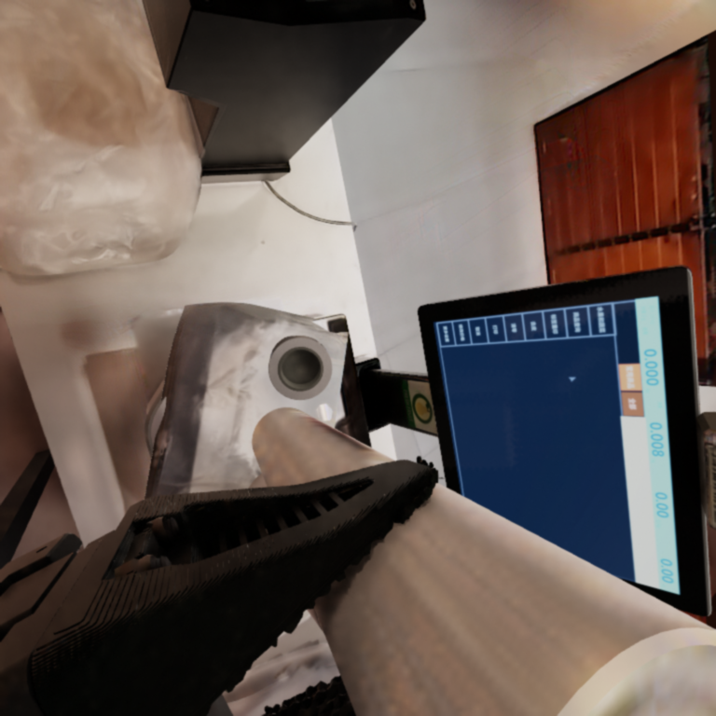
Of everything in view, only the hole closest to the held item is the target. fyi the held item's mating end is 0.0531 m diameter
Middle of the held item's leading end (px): [284, 438]
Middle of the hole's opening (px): [300, 369]
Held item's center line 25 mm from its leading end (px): [289, 444]
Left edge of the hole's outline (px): [280, 369]
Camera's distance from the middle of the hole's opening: 55.6 cm
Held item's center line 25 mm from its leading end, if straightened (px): [283, 449]
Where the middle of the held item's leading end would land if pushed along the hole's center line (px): [291, 385]
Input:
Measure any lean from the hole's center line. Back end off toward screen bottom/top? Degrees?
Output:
Toward screen top, 8°
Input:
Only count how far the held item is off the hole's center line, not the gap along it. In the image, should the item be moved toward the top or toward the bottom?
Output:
Top
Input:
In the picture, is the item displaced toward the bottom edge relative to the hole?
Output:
Yes
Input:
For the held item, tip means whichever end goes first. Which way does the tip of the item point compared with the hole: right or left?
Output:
Left
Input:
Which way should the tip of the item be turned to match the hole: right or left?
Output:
Right
